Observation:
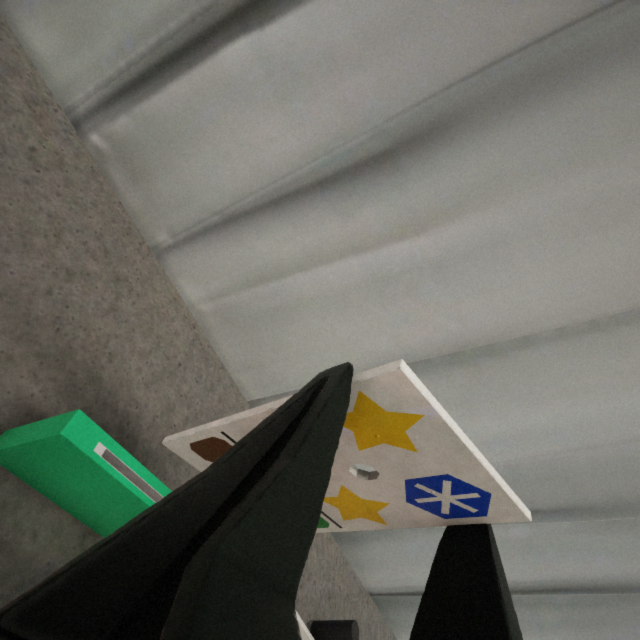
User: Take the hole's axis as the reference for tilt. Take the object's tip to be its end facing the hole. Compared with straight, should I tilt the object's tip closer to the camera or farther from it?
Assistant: Closer to the camera.

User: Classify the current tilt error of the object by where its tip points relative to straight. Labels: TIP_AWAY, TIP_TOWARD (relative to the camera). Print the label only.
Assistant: TIP_AWAY

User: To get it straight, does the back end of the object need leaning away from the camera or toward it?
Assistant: Away from the camera
